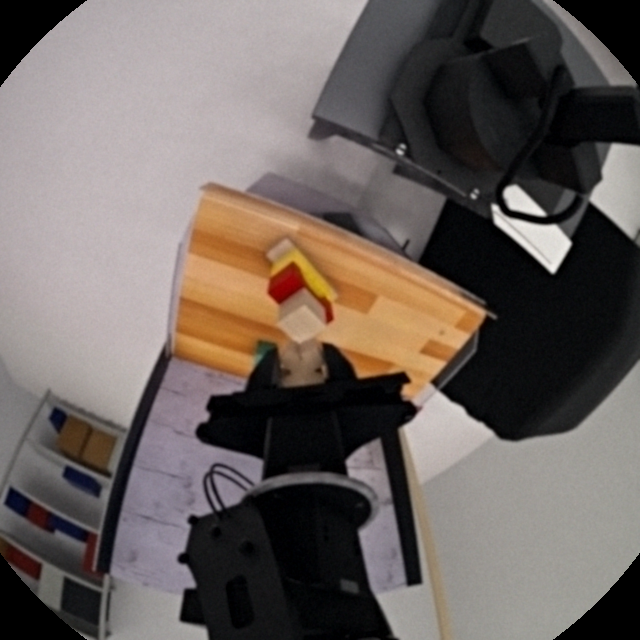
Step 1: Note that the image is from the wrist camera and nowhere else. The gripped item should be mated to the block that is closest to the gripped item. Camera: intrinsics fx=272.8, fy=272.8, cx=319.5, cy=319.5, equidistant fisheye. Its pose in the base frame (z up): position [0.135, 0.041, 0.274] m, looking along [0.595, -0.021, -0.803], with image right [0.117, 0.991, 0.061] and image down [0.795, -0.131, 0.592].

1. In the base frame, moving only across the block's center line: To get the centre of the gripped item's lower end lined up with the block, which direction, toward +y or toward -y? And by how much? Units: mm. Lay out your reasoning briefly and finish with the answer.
Move to the right ≈ 0.1 mm, along [0.15, 0.99, 0.00]
Move away from the viewer ≈ 0.3 mm, along [0.99, -0.15, 0.00]
y: 0.1 × 0.99 + 0.3 × -0.15 = 0.1 mm
Answer: +y, 0.1 mm

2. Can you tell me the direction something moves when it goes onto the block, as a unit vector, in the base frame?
[0.00, 0.00, -1.00]

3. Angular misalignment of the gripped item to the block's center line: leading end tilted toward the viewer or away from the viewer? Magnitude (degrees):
away, 26 degrees

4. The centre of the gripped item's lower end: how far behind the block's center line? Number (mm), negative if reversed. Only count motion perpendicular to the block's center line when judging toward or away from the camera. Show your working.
Leading end at (302, 357), block at (301, 326)
Gap along the axis ≈ 34.4 mm
Pushed straight on, it lands at (301, 326)
Its miss has a component of 0.3 px toward the viewer
Scale that way ≈ 1.0 px/mm
Offset = 0.3 / 1.0 = 0.3 mm
Answer: -0.3

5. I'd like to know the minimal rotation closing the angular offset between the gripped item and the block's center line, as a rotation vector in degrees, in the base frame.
[3, 25, 0]

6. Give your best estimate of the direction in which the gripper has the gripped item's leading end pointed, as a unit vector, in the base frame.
[0.43, -0.05, -0.90]

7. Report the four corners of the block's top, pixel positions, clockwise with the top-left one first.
(275, 325), (304, 305), (327, 328), (299, 346)

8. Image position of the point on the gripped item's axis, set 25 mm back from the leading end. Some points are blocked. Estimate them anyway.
(302, 370)

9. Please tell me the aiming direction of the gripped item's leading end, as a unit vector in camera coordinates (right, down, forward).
[-0.06, -0.18, 0.98]

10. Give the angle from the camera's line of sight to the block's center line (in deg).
38 degrees

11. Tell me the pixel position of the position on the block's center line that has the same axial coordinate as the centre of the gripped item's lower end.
(302, 357)
